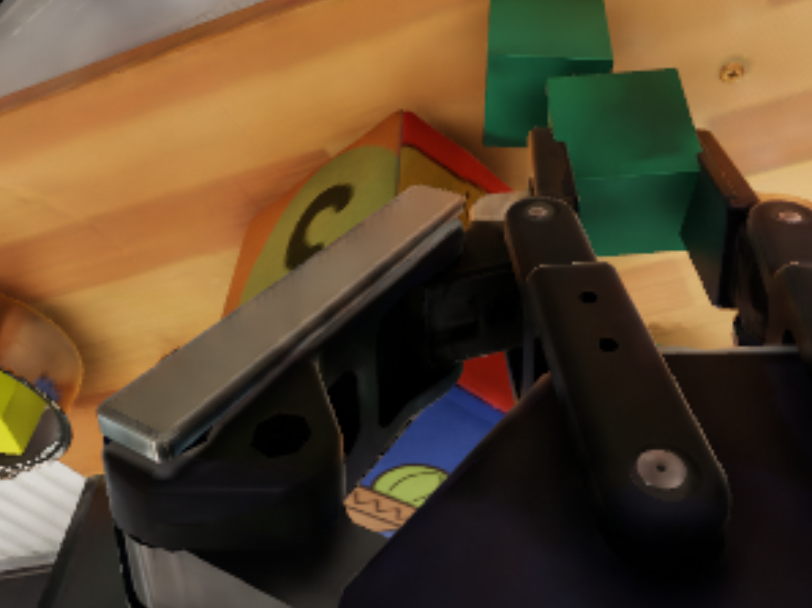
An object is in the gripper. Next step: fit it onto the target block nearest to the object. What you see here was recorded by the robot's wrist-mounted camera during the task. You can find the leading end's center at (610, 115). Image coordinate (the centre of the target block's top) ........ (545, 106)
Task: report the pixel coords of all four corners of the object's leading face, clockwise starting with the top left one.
(546, 77), (677, 66), (667, 149), (550, 159)

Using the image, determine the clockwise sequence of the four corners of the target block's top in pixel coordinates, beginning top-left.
(486, 54), (615, 59), (599, 152), (482, 147)

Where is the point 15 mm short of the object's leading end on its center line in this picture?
(619, 165)

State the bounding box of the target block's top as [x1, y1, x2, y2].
[482, 54, 615, 152]

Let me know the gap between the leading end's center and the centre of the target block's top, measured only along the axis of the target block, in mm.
3.2 mm

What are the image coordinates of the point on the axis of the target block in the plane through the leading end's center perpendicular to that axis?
(546, 114)

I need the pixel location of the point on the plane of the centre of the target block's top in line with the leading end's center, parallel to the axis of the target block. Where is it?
(608, 106)

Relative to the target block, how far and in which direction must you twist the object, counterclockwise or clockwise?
Twist it 7° clockwise.

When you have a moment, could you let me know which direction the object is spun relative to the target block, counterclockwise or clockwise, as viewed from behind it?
Counterclockwise

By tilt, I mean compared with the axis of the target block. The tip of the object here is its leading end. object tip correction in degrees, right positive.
2

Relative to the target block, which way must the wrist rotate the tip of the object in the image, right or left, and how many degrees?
Right, 2 degrees

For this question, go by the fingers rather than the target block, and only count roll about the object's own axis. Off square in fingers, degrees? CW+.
-6°

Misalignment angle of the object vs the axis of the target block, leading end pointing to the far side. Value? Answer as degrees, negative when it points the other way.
-7

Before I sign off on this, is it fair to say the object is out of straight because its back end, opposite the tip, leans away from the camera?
Yes

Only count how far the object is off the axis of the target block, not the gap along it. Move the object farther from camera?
No

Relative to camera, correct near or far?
Near
